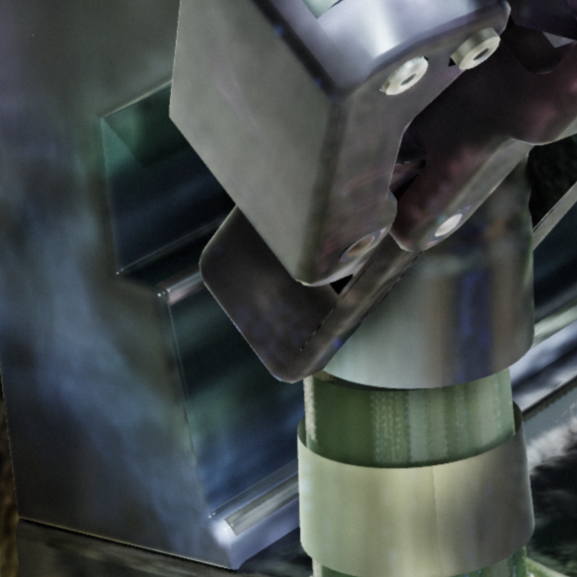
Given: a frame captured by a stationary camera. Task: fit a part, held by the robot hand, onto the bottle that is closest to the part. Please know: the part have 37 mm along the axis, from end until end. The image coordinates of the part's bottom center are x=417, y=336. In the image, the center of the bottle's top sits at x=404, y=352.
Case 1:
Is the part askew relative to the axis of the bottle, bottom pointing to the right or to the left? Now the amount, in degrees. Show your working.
Bottom at x=417, y=336
10 mm back along its center line: x=415, y=267
If it were straight, that would be at x=412, y=265
The difference has a component of 2.3 px to the right
At about 7.66 px/mm, that's 2.3 / 7.66 = 0.3 mm
Its top leans asin(0.3 / 10) = 2° that way, so its bottom points to the left
Final answer: Left, 2 deg
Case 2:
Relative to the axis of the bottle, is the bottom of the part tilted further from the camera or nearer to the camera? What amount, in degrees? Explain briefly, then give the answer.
If it were straight, the part would be seen about 69° from end-on
It's seen about 64° from end-on
Its top leans 69 - 64 = 5° nearer to the camera, so its bottom points further from the camera
Final answer: Further, 5 deg
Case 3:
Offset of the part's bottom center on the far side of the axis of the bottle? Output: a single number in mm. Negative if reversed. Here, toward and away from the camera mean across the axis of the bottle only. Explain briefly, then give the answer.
Bottom at x=417, y=336, bottle at x=404, y=352
Gap along the axis ≈ 4.0 mm
Pushed straight on, it lands at x=419, y=364
Its miss has a component of 13.0 px nearer to the camera
Scale that way ≈ 2.76 px/mm
Offset = 13.0 / 2.76 = 4.7 mm
Final answer: -4.7
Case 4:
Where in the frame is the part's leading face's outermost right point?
x=534, y=331
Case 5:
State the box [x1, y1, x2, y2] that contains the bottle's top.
[303, 315, 506, 390]
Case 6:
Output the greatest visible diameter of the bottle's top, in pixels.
204 px
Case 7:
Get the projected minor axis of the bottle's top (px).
74 px
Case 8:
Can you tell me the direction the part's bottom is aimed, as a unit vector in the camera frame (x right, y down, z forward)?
[0.06, 0.90, 0.43]
